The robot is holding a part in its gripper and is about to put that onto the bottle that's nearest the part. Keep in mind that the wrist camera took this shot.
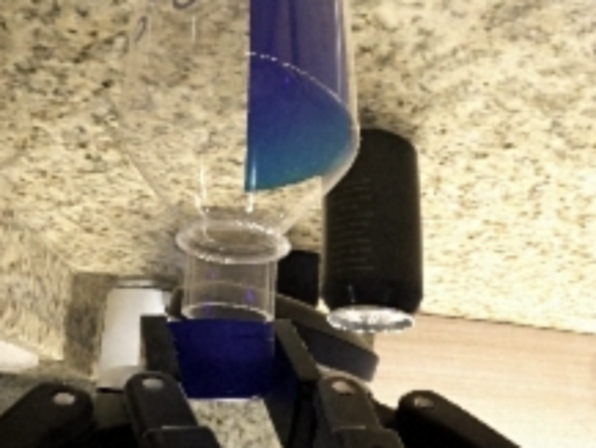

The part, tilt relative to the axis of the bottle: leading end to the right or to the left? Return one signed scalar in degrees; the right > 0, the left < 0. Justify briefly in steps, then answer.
Leading end at (218, 324)
10 mm back along its center line: (217, 361)
If it were straight, that would be at (215, 361)
The difference has a component of 2.6 px to the right
At about 3.74 px/mm, that's 2.6 / 3.74 = 0.7 mm
Its rear end leans asin(0.7 / 10) = 4° that way, so its leading end points to the left
So: -4

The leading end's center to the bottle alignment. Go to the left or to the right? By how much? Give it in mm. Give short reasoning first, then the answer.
Leading end at (218, 324), bottle at (227, 315)
Gap along the axis ≈ 3.1 mm
Pushed straight on, it lands at (219, 313)
Its miss has a component of 8.1 px to the left
Scale that way ≈ 3.69 px/mm
Offset = 8.1 / 3.69 = 2.2 mm
So: right, 2.2 mm

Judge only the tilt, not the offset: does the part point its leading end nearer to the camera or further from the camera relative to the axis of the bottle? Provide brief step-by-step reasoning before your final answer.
If it were straight, the part would be seen about 77° from end-on
It's seen about 84° from end-on
Its rear end leans 84 - 77 = 7° further from the camera, so its leading end points nearer to the camera
So: nearer

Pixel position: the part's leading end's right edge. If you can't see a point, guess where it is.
(273, 325)

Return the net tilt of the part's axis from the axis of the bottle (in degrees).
8°
